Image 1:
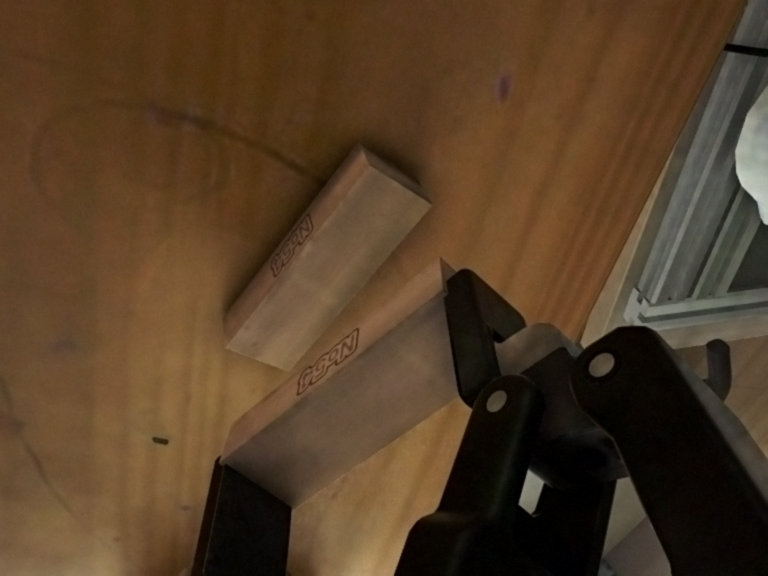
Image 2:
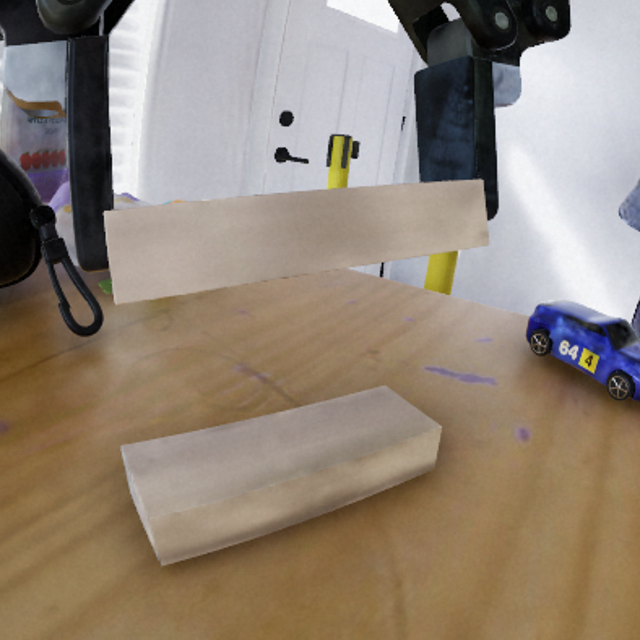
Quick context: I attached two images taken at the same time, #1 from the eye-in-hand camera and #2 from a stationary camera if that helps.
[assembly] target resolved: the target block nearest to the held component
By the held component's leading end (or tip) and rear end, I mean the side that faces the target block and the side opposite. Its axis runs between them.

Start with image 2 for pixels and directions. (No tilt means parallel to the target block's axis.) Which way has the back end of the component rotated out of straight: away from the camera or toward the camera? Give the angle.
Away from the camera, 13°

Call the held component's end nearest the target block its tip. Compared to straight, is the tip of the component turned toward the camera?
Yes

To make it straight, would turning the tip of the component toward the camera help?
No

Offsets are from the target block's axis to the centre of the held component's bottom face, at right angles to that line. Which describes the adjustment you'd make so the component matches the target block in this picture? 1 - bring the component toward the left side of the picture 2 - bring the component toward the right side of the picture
1

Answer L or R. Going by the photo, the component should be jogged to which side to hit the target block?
L

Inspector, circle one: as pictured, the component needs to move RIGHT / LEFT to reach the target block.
Left

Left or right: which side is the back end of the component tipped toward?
Left

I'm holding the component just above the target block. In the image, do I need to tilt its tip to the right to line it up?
No
